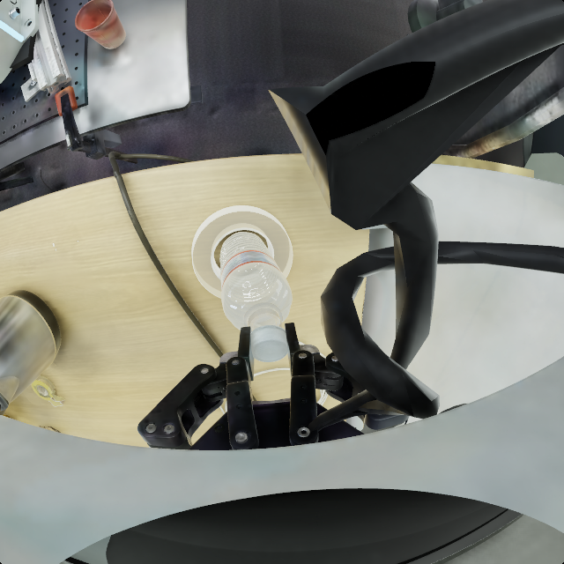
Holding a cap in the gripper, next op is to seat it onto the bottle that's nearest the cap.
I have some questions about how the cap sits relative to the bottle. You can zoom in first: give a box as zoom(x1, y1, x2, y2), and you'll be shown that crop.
zoom(220, 280, 320, 380)
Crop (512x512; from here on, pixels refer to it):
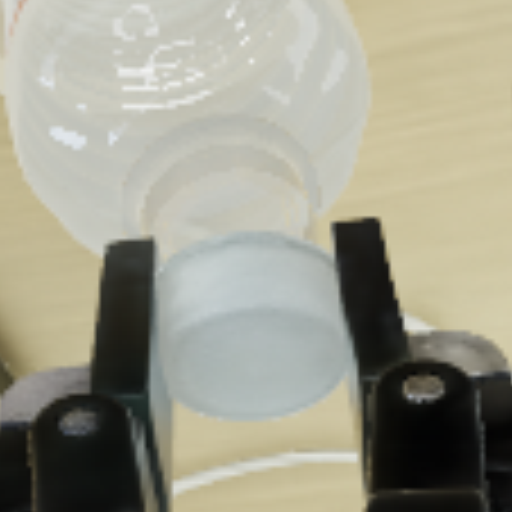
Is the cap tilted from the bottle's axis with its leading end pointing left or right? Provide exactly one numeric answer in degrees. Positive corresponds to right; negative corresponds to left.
+9
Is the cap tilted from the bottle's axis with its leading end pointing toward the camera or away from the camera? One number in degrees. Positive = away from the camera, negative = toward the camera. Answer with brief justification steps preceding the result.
If it were straight, the cap would be seen about 36° from end-on
It's seen about 50° from end-on
Its rear end leans 50 - 36 = 14° away from the camera, so its leading end points toward the camera
So: -14
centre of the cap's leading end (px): (248, 299)
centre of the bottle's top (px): (234, 246)
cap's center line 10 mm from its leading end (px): (253, 356)
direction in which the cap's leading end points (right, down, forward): [-0.10, -0.62, 0.78]
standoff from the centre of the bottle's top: 10.5 mm
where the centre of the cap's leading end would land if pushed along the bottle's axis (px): (235, 258)
